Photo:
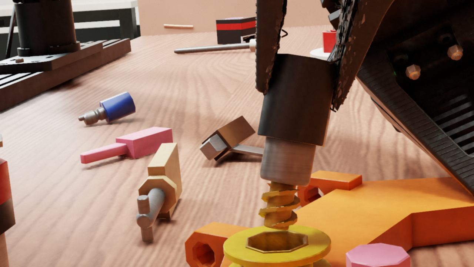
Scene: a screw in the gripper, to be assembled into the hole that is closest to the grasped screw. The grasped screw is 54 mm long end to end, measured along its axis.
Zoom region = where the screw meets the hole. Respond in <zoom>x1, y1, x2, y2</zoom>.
<zoom>160, 57, 370, 267</zoom>
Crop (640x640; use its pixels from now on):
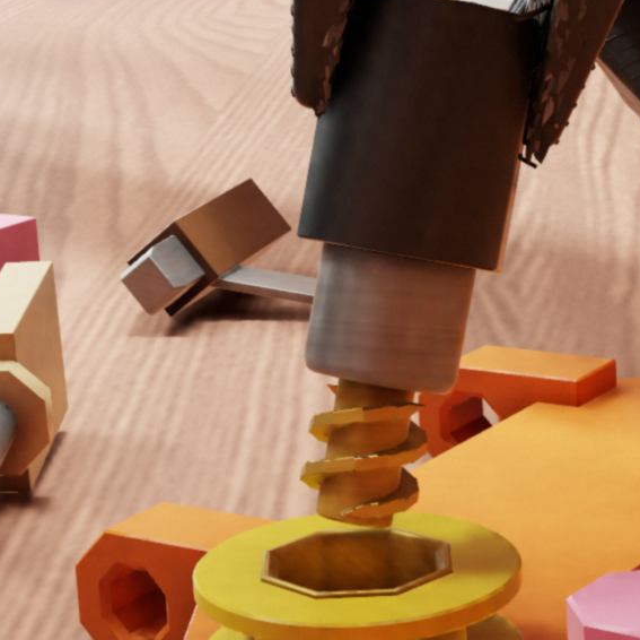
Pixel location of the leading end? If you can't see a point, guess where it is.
[353, 520]
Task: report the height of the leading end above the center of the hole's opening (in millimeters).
4.2 mm
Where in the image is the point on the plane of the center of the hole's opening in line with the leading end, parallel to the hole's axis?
[355, 559]
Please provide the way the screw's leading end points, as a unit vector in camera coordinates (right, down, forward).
[-0.17, 0.98, 0.00]
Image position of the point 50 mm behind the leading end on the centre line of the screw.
[437, 42]
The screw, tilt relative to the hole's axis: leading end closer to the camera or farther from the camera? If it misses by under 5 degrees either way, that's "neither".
closer
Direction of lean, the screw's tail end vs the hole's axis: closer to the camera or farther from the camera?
farther
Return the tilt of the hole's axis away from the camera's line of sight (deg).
70 degrees
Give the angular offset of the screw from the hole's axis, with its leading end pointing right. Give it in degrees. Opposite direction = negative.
-14
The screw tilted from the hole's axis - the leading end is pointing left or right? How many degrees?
left, 14 degrees
